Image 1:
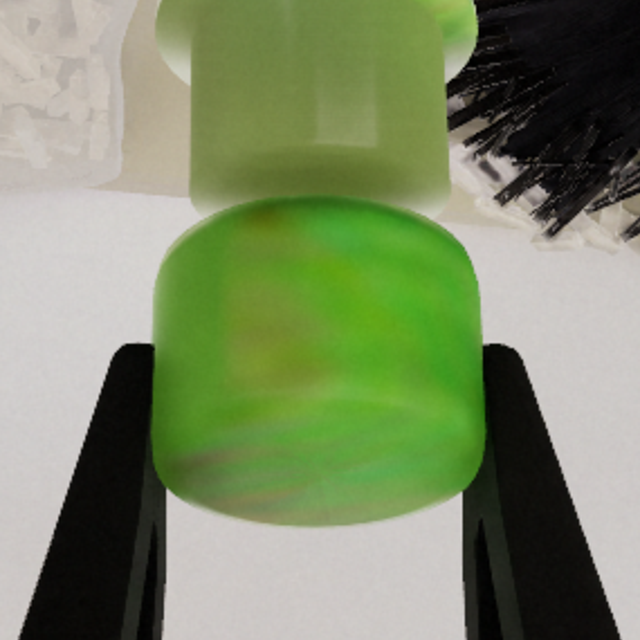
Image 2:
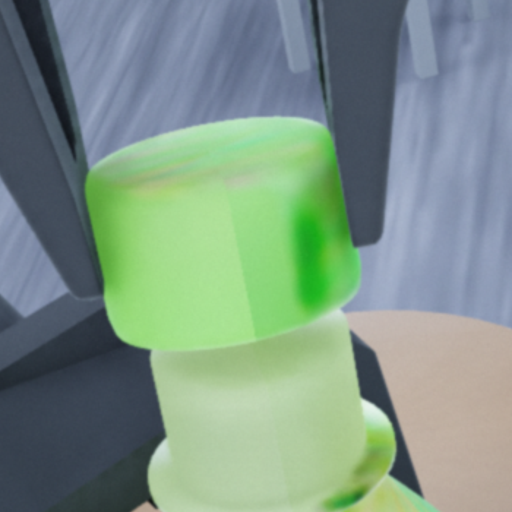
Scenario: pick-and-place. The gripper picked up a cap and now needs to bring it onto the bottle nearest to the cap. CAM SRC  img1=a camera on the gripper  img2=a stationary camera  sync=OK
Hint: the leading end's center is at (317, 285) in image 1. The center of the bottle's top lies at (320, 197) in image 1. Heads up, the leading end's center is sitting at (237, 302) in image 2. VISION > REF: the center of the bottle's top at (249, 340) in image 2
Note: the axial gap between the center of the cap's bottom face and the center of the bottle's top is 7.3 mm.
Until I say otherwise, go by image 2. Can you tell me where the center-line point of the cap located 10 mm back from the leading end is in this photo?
(221, 222)
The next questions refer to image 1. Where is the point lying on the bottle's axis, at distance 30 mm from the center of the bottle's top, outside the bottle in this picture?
(324, 515)
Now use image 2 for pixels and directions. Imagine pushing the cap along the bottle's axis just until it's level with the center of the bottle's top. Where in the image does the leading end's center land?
(248, 355)
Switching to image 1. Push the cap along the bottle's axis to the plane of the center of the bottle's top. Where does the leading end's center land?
(316, 214)
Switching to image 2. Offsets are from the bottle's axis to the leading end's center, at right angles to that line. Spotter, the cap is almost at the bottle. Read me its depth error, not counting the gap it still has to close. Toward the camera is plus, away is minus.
+3.7 mm
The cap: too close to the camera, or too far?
Too close
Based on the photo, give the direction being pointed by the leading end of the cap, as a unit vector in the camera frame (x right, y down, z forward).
[0.16, 0.94, 0.30]
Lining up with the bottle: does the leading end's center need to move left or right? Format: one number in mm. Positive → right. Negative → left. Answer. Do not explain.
0.4
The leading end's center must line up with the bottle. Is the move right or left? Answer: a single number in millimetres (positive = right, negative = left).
0.4
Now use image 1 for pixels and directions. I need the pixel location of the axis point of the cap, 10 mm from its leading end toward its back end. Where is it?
(318, 379)
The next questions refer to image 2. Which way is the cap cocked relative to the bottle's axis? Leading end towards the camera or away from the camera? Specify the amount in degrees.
10 degrees towards
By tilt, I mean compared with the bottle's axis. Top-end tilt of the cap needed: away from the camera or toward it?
The top end needs tilting 10° toward the camera.
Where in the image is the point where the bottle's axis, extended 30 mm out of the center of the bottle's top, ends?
(203, 115)
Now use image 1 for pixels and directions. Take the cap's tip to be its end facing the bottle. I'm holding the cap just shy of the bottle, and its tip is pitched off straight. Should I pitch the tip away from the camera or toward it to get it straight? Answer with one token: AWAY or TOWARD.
TOWARD
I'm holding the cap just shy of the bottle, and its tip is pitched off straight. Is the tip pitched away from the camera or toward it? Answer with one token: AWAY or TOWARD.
AWAY
